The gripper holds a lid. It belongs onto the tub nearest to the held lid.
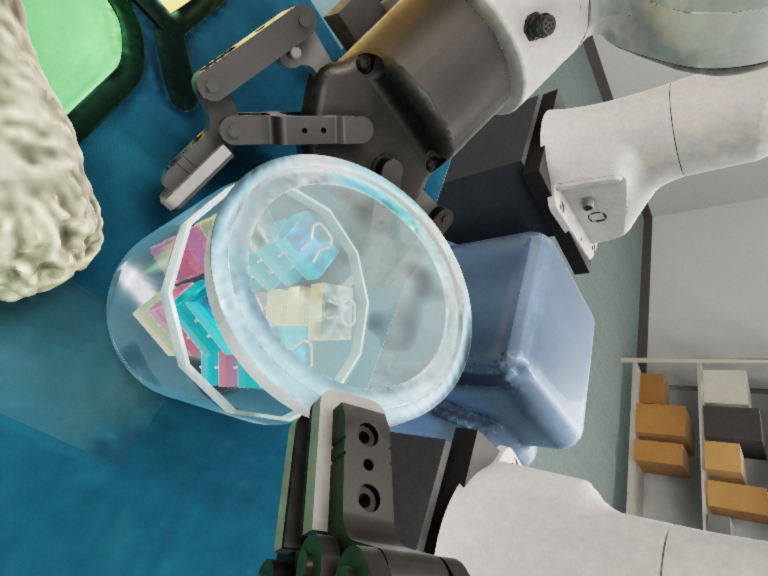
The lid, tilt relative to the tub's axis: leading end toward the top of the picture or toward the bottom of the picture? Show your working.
Leading end at (351, 284)
10 mm back along its center line: (365, 272)
If it were straight, that would be at (371, 281)
The difference has a component of 9.7 px toward the top of the picture
At about 2.81 px/mm, that's 9.7 / 2.81 = 3.5 mm
Its rear end leans asin(3.5 / 10) = 20° that way, so its leading end points toward the bottom of the picture
Answer: down
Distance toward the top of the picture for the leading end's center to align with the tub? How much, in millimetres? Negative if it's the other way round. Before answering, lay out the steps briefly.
Leading end at (351, 284), tub at (289, 298)
Gap along the axis ≈ 30.9 mm
Pushed straight on, it lands at (298, 292)
Its miss has a component of 5.3 px toward the top of the picture
Scale that way ≈ 2.44 px/mm
Offset = 5.3 / 2.44 = 2.2 mm
Answer: -2.2
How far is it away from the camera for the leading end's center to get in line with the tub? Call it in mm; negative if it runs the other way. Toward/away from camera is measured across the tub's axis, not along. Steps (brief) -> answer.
Leading end at (351, 284), tub at (289, 298)
Gap along the axis ≈ 30.9 mm
Pushed straight on, it lands at (298, 292)
Its miss has a component of 9.9 px further from the camera
Scale that way ≈ 1.94 px/mm
Offset = 9.9 / 1.94 = 5.1 mm
Answer: -5.1
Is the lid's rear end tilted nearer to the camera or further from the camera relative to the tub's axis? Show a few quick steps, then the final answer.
Leading end at (351, 284)
10 mm back along its center line: (365, 272)
If it were straight, that would be at (371, 281)
The difference has a component of 3.2 px nearer to the camera
At about 1.88 px/mm, that's 3.2 / 1.88 = 1.7 mm
Its rear end leans asin(1.7 / 10) = 10° that way, so its leading end points further from the camera
Answer: nearer
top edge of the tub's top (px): (272, 180)
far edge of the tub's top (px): (368, 287)
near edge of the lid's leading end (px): (211, 313)
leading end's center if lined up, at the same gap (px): (342, 291)
